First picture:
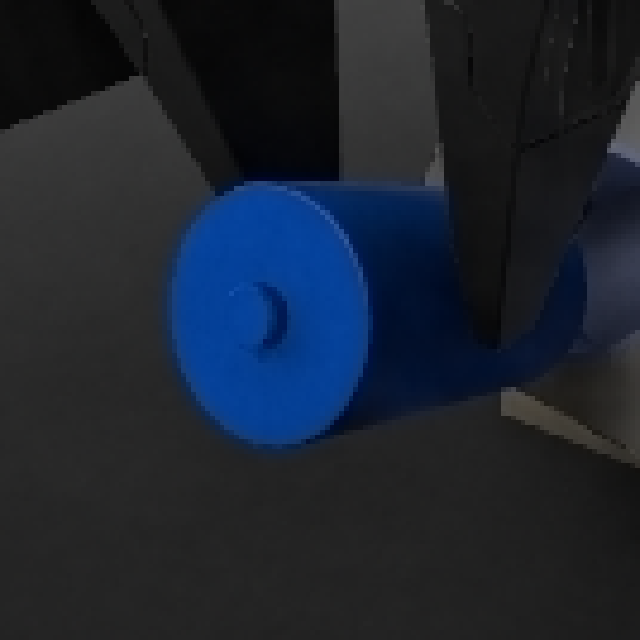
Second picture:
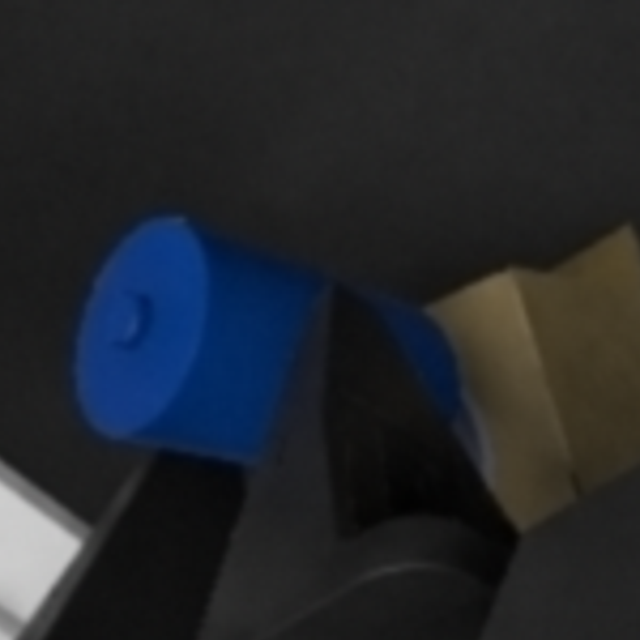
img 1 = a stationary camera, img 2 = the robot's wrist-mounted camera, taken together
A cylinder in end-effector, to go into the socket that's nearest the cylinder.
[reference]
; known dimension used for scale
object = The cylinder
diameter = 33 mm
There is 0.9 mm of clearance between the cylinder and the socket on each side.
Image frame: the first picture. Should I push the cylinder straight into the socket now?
No. Tilt the cylinder's back end 9° toward the top of the picture and 3° to the near side, pivoting on its leading end. Shift the cylinder 9.5 mm toward the top of the picture and 8.3 mm to the near side. Then slide it straight in.

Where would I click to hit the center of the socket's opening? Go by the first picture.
(577, 250)

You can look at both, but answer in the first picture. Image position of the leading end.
(500, 288)

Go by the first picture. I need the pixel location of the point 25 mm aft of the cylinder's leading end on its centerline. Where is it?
(415, 298)

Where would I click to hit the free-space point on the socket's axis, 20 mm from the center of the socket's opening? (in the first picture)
(529, 235)

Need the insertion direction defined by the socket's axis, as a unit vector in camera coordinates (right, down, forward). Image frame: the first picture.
[0.42, 0.07, 0.90]

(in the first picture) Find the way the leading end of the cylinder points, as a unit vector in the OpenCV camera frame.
[0.50, -0.08, 0.86]

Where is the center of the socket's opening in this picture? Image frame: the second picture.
(408, 461)

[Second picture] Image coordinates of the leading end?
(391, 393)

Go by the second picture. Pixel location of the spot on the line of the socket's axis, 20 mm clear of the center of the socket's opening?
(336, 465)

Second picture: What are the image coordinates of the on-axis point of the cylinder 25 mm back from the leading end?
(295, 366)

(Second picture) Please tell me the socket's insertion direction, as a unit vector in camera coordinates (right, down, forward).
[0.70, 0.23, 0.68]

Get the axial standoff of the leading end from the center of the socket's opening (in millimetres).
8.2 mm

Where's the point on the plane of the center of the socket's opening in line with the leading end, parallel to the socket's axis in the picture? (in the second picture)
(418, 394)

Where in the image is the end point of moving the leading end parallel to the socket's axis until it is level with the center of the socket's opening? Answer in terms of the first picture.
(520, 292)

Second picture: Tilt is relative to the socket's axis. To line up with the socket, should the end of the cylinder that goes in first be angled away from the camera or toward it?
away

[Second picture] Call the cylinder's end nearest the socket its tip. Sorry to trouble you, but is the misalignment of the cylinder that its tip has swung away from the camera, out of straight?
No

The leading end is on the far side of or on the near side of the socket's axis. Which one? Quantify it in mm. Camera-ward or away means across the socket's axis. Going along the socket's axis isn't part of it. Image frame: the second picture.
near side, 3.4 mm

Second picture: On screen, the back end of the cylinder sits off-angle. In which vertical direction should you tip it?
Down

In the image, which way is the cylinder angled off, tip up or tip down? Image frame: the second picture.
Tip down
